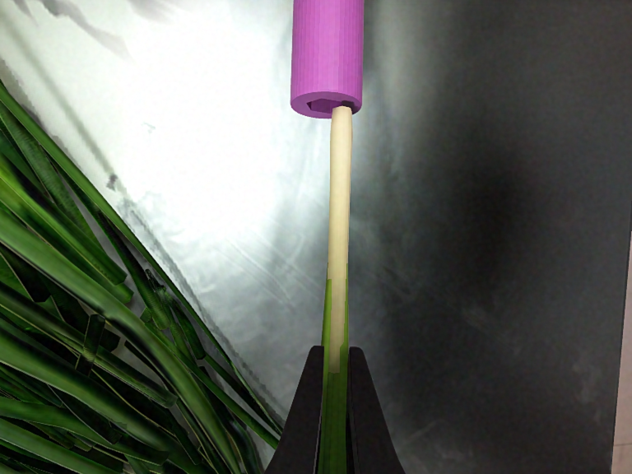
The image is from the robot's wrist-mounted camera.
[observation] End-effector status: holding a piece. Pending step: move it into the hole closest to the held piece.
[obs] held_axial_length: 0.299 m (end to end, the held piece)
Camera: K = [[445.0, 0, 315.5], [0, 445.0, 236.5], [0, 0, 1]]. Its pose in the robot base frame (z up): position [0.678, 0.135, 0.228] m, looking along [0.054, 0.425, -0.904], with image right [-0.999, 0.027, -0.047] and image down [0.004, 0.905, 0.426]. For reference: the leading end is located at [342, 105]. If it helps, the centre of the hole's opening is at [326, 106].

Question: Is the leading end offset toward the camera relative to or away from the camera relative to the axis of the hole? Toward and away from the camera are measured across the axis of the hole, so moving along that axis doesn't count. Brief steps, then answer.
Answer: Leading end at [342, 105], hole at [326, 106]
Gap along the axis ≈ 1.8 mm
Pushed straight in, it lands at [342, 100]
Its miss has a component of 6.5 px toward the camera
Scale that way ≈ 1.31 px/mm
Offset = 6.5 / 1.31 = 5.0 mm
So: Toward

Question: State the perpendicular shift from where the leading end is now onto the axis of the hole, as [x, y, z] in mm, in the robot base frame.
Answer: [5.0, 2.4, -4.3]

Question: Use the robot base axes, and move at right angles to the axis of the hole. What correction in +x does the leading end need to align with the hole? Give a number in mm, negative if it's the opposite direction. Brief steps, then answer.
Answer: Move right ≈ -4.9 mm, along [-1.00, 0.03, -0.01]
Move away from the camera ≈ 5.0 mm, along [0.02, 0.51, -0.86]
x: -4.9 × -1.0 + 5.0 × 0.02 = 5.0 mm
So: +5.0

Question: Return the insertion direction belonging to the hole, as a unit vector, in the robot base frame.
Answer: [-0.03, -0.86, -0.51]

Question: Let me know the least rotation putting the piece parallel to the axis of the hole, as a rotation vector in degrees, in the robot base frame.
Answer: [0, 0, 0]

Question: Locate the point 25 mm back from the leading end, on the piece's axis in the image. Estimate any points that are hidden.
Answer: [340, 189]

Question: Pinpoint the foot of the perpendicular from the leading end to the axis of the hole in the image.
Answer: [325, 112]
